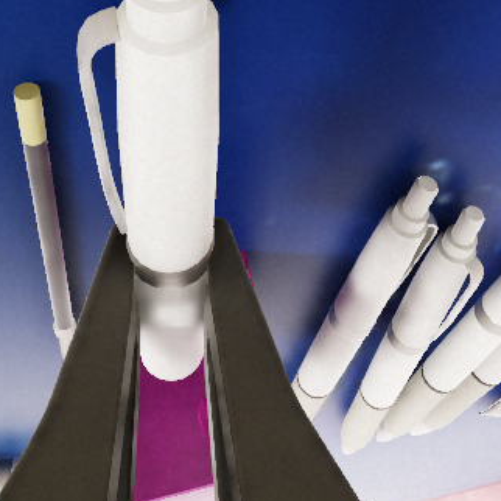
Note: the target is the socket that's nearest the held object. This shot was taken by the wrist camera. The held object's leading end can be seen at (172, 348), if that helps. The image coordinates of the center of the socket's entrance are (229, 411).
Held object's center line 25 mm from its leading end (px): (170, 287)
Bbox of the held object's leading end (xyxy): [140, 317, 203, 381]
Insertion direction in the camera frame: [0.04, 0.70, 0.71]
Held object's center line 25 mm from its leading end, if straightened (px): (152, 277)
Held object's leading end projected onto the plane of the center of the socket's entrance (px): (188, 406)
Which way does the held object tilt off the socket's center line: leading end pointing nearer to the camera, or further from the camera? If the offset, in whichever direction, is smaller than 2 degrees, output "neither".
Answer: Further
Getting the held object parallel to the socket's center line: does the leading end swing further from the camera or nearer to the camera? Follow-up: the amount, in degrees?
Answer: 5.7 degrees nearer
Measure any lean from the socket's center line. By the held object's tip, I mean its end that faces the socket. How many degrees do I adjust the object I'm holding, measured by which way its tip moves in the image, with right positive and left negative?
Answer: 5.4°
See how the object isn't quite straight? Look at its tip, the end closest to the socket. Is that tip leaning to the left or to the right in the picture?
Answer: Left
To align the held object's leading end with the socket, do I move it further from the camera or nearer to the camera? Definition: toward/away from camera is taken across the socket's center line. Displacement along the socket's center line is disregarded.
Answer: Nearer
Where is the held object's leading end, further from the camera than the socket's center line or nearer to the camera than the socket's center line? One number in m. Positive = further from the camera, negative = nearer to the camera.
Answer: 0.0034
